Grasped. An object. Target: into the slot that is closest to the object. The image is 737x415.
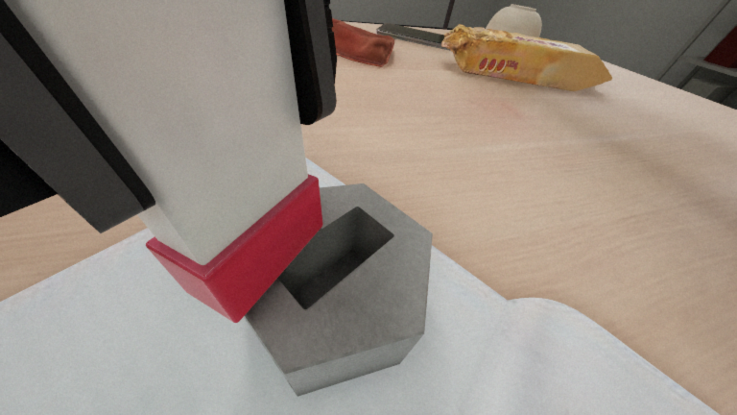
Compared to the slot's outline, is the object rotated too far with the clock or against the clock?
against
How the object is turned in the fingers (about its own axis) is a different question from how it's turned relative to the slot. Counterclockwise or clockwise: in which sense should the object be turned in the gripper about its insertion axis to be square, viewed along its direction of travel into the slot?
Clockwise
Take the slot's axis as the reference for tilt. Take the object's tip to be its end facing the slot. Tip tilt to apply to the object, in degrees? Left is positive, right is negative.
+2°
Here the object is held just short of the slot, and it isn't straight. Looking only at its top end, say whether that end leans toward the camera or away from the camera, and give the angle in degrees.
Away from the camera, 4°
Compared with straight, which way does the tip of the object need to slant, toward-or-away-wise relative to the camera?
Away from the camera
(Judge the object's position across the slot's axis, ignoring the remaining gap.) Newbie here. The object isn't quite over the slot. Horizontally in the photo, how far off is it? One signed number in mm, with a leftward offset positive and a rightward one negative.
+21.9 mm
